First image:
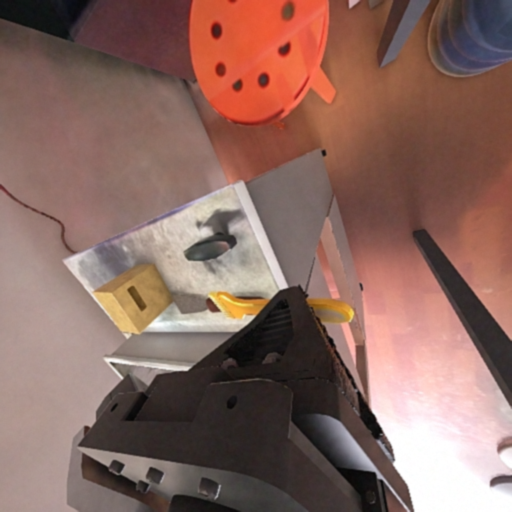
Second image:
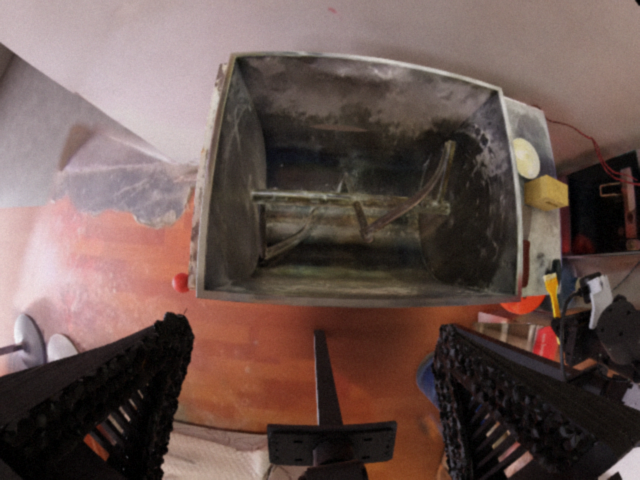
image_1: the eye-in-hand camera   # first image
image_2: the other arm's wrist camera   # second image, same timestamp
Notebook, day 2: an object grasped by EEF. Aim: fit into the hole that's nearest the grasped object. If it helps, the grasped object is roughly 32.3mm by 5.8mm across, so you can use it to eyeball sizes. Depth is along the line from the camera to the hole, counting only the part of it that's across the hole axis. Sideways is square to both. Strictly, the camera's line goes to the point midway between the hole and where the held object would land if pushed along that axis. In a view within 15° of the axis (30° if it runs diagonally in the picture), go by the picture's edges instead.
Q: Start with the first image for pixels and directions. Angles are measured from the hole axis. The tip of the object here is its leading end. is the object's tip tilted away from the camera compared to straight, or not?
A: yes
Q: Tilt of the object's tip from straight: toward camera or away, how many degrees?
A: Away, 21.2°
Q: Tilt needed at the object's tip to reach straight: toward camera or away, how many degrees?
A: Toward, 21.2°
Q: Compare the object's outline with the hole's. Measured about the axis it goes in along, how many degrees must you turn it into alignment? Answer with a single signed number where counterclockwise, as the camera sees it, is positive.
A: -6.2 degrees
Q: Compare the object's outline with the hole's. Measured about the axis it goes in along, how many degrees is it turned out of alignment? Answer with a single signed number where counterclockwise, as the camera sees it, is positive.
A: +6.2 degrees
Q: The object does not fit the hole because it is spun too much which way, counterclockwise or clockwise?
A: counterclockwise
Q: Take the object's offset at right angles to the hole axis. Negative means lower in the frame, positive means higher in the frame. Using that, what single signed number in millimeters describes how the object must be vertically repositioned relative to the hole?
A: +2.8 mm
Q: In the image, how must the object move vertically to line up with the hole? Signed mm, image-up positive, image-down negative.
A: +2.8 mm
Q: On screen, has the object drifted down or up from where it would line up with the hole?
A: Down
